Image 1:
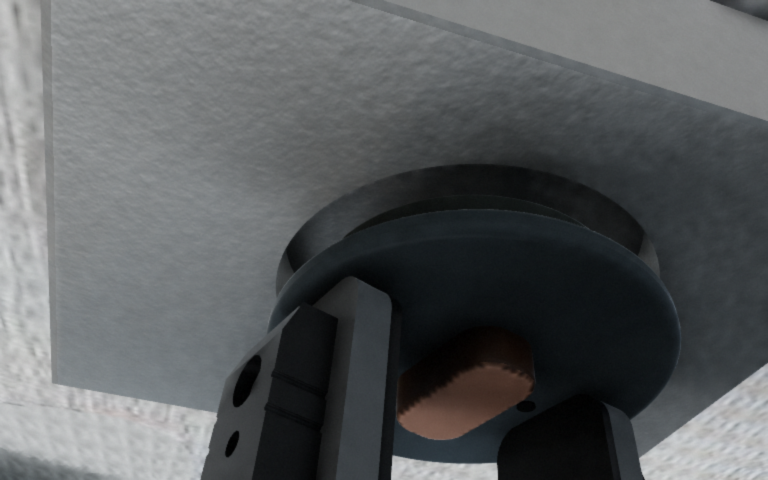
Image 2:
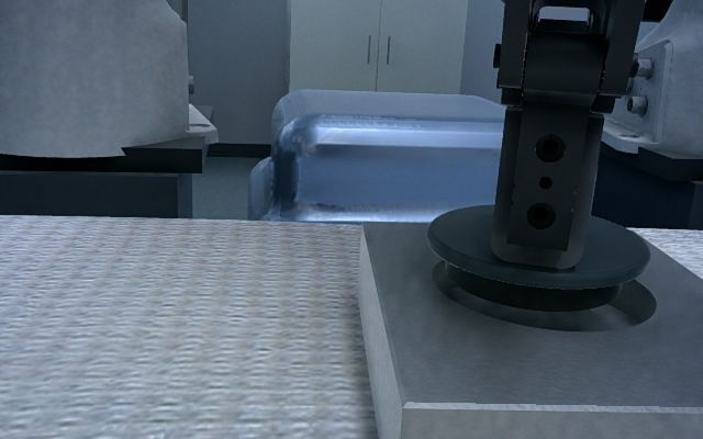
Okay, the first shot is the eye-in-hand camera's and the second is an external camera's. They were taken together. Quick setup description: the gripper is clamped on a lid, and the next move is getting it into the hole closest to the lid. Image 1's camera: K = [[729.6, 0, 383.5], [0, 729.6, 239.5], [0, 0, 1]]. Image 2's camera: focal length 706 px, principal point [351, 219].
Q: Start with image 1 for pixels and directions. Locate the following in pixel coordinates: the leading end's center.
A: [465, 304]

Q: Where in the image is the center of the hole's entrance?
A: [463, 303]

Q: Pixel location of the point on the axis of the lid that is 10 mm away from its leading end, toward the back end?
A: [467, 356]

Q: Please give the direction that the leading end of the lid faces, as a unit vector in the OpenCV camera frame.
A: [0.04, -0.73, 0.69]

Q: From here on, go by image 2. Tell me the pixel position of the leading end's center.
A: [530, 275]

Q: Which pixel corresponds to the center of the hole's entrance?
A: [540, 284]

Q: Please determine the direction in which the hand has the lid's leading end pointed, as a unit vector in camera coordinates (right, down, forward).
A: [-0.03, 0.95, 0.30]

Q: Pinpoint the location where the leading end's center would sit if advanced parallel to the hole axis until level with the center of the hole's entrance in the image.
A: [529, 285]

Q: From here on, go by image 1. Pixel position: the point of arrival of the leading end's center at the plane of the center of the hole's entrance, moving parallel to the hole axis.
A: [464, 289]

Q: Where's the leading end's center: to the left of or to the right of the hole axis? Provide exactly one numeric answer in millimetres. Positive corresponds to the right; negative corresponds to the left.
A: 0.3

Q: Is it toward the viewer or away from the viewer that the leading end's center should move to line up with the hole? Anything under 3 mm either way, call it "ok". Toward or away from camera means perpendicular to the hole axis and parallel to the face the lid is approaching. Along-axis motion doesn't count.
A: away

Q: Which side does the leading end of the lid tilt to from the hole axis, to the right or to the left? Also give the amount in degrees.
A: 1° right

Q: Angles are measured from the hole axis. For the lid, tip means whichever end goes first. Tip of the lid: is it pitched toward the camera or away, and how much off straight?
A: Away, 2°

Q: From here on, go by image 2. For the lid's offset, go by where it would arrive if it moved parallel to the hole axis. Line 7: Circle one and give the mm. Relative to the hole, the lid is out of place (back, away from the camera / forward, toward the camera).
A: Forward, toward the camera, 2.5 mm

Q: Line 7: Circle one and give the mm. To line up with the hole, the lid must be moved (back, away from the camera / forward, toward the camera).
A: Back, away from the camera, 2.5 mm
